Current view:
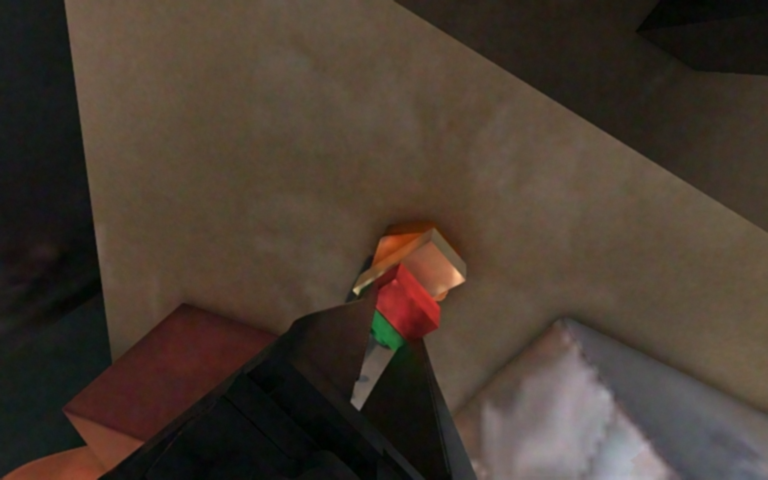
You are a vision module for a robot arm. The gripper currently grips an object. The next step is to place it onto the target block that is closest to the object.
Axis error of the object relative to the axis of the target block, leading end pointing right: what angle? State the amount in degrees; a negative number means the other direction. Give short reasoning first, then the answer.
Leading end at (400, 297)
10 mm back along its center line: (396, 309)
If it were straight, that would be at (396, 311)
The difference has a component of 0.2 px right
At about 2.08 px/mm, that's 0.2 / 2.08 = 0.1 mm
Its rear end leans asin(0.1 / 10) = 1° that way, so its leading end points left
=> -1
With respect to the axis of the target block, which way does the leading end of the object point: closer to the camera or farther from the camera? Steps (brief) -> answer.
Leading end at (400, 297)
10 mm back along its center line: (396, 309)
If it were straight, that would be at (396, 311)
The difference has a component of 1.7 px closer to the camera
At about 1.51 px/mm, that's 1.7 / 1.51 = 1.1 mm
Its rear end leans asin(1.1 / 10) = 6° that way, so its leading end points farther from the camera
=> farther
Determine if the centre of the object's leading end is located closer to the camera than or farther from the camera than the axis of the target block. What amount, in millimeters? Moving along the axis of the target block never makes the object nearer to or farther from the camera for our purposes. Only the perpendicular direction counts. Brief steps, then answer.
Leading end at (400, 297), target block at (405, 286)
Gap along the axis ≈ 10.3 mm
Pushed straight on, it lands at (403, 285)
Its miss has a component of 0.2 px closer to the camera
Scale that way ≈ 1.43 px/mm
Offset = 0.2 / 1.43 = 0.1 mm
=> closer, 0.1 mm
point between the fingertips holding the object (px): (390, 318)
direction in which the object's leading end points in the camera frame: [0.21, -0.41, 0.89]
